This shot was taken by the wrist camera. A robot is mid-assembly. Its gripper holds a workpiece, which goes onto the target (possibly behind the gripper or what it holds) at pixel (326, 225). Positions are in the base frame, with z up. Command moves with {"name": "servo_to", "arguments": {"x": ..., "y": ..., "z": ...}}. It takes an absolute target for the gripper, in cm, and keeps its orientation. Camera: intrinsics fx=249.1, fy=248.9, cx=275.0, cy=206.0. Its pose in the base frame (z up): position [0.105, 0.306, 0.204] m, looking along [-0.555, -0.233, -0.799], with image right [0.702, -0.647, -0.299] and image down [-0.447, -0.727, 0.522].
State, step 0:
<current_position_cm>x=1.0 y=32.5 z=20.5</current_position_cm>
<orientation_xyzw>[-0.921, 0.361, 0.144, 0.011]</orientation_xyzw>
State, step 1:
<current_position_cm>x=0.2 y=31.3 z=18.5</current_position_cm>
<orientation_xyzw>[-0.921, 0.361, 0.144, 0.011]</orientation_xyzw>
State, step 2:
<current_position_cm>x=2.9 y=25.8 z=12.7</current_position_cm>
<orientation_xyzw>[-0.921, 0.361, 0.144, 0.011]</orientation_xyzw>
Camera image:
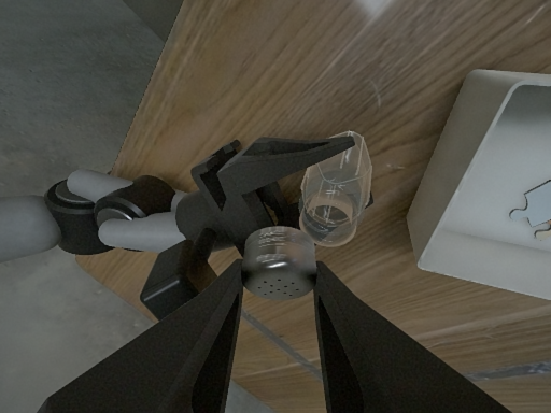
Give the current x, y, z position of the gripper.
x=2.9 y=25.8 z=12.7
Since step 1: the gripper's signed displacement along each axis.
x=2.7 y=-5.5 z=-5.8
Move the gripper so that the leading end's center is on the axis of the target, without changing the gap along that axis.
{"name": "servo_to", "arguments": {"x": 4.4, "y": 24.6, "z": 12.7}}
